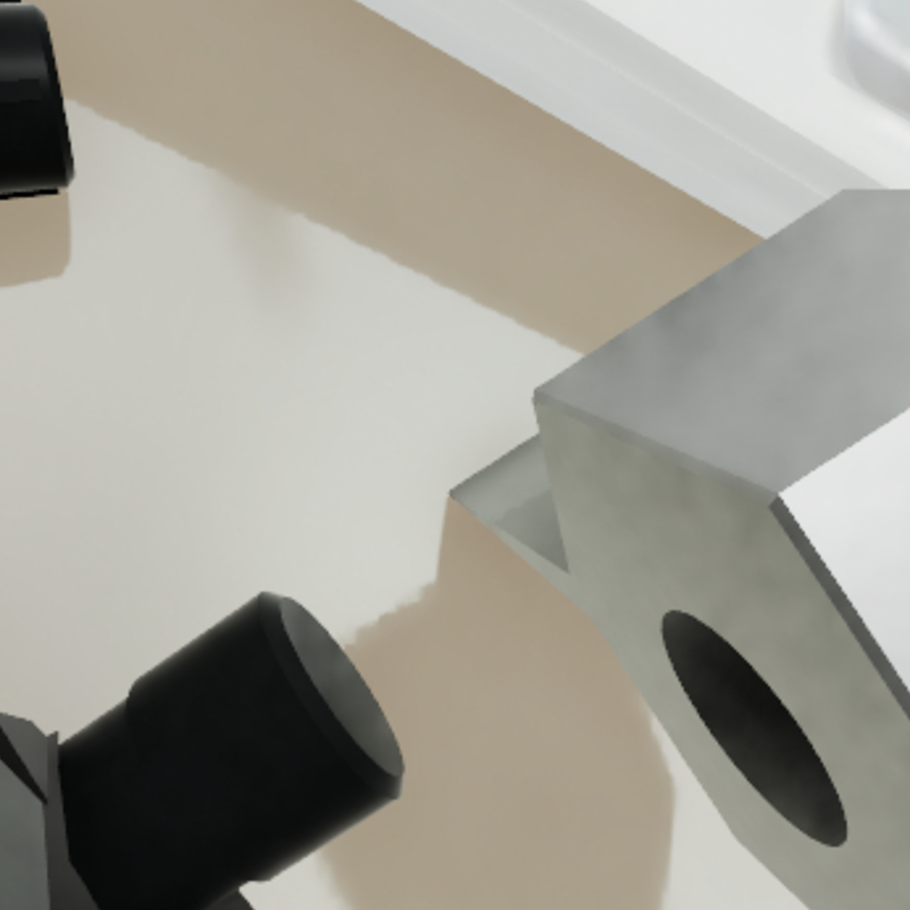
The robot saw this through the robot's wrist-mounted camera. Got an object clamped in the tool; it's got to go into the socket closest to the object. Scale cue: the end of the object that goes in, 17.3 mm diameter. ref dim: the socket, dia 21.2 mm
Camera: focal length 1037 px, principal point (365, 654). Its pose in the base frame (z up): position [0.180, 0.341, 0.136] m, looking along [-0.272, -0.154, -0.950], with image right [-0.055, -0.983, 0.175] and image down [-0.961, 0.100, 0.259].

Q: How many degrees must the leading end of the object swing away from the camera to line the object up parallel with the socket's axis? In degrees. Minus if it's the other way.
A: 10
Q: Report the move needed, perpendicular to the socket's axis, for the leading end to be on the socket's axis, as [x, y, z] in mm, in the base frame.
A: [-17.8, -9.6, 0.5]
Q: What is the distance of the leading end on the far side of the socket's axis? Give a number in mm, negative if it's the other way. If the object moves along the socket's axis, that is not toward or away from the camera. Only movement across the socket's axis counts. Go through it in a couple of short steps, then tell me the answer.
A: Leading end at (343, 685), socket at (747, 727)
Gap along the axis ≈ 23.8 mm
Pushed straight in, it lands at (628, 501)
Its miss has a component of 33.0 px toward the camera
Scale that way ≈ 3.9 px/mm
Offset = 33.0 / 3.9 = 8.5 mm
Final answer: -8.5
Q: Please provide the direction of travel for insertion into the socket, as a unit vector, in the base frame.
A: [0.48, -0.88, 0.00]
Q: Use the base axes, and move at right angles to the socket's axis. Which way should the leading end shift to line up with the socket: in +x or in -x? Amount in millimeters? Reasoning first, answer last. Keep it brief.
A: Move down in the image ≈ 18.4 mm, along [-0.79, -0.43, 0.44]
Move away from the camera ≈ 8.5 mm, along [-0.39, -0.21, -0.90]
x: 18.4 × -0.79 + 8.5 × -0.39 = -17.9 mm
Final answer: -x, 17.9 mm
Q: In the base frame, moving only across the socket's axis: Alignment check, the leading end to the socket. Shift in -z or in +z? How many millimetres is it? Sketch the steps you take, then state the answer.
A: Move down in the image ≈ 18.4 mm, along [-0.79, -0.43, 0.44]
Move away from the camera ≈ 8.5 mm, along [-0.39, -0.21, -0.90]
z: 18.4 × 0.44 + 8.5 × -0.9 = 0.4 mm
Final answer: +z, 0.4 mm
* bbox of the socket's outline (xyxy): [661, 610, 847, 846]
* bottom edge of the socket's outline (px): (831, 847)
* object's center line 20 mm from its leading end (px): (122, 833)
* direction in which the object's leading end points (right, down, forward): [0.82, -0.55, -0.17]
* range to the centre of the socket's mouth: 8.4 cm
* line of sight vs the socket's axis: 75 degrees
